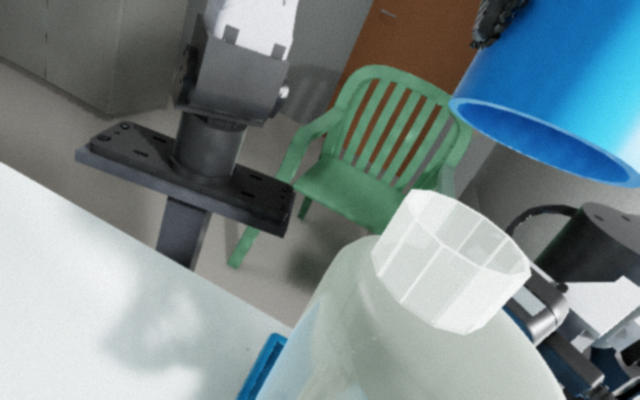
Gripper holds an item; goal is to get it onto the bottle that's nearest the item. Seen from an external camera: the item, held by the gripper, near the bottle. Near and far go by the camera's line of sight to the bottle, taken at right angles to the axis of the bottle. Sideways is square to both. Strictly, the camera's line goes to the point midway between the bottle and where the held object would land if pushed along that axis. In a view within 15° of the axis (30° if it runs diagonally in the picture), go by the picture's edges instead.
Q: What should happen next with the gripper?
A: Swing the item's back end 5 degrees right and 16 degrees closer to the camera, pivoting on its bottom. Then push it straight on.
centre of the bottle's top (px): (466, 228)
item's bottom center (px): (533, 142)
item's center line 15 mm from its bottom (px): (577, 74)
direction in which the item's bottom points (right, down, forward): [-0.46, 0.87, 0.19]
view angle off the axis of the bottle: 70 degrees
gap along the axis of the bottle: 23.6 mm
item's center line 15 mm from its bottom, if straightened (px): (587, 72)
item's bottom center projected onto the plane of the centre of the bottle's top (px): (467, 229)
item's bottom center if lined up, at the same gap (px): (532, 141)
